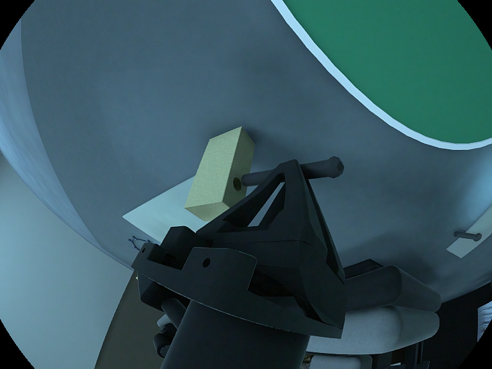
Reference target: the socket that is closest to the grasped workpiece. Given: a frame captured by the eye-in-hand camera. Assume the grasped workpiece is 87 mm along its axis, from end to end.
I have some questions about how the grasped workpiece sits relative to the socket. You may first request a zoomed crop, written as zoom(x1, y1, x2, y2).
zoom(210, 130, 310, 230)
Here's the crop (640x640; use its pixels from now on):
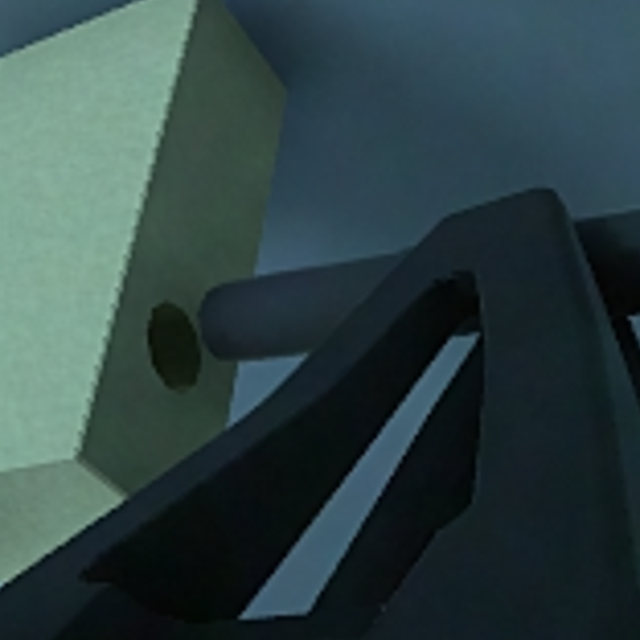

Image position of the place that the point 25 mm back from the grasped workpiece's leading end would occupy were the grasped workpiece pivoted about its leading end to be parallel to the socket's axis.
[394, 284]

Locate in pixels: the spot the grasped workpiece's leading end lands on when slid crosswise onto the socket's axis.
[223, 336]

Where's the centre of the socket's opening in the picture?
[174, 347]

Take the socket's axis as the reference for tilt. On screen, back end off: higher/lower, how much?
Lower, 3°

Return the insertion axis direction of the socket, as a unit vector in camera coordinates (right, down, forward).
[-0.84, 0.19, 0.50]

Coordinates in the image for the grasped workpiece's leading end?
[228, 322]

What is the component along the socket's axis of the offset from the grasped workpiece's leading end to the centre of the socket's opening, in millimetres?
8

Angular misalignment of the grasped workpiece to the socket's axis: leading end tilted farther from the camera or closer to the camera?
Farther

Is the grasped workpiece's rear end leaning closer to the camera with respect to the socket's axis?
Yes

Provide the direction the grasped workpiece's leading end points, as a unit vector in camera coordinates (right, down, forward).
[-0.68, 0.09, 0.73]

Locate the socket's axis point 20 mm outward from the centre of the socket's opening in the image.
[301, 318]

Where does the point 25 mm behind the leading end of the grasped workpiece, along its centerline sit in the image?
[366, 301]

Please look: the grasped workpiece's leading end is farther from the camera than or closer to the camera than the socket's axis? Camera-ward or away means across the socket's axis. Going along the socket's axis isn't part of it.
Farther

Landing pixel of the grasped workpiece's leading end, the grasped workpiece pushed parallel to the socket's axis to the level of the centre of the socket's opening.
[179, 334]

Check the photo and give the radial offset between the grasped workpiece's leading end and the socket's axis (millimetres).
3
